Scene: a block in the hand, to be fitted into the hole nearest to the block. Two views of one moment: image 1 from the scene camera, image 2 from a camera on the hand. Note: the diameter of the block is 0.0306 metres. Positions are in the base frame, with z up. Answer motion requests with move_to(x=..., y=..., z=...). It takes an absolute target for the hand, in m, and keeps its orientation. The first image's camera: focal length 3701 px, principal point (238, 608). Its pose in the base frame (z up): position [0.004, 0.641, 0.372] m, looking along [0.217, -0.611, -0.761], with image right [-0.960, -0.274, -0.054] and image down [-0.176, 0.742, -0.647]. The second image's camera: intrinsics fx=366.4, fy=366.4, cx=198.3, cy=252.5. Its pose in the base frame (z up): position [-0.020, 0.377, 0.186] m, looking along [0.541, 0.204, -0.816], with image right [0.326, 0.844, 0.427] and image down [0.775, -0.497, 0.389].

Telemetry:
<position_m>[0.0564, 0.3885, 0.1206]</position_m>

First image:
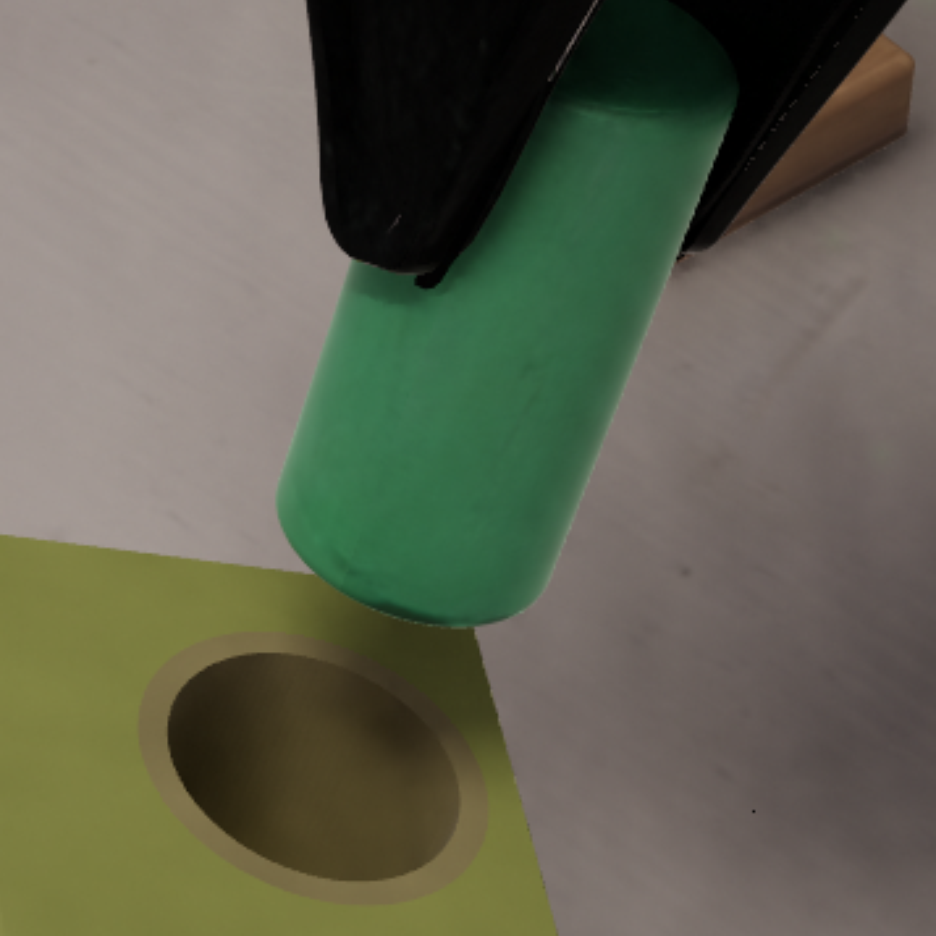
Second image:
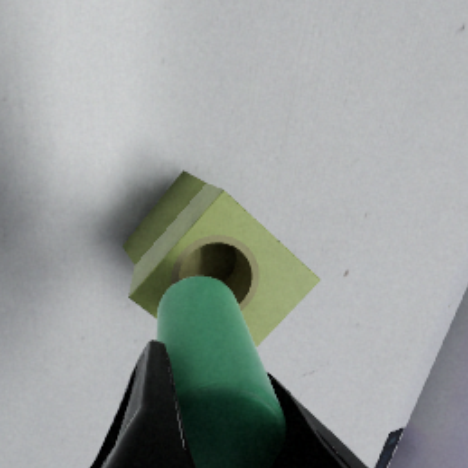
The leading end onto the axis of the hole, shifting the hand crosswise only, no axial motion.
move_to(x=0.0560, y=0.3999, z=0.1231)

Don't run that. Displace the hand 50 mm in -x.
move_to(x=0.0064, y=0.3885, z=0.1206)
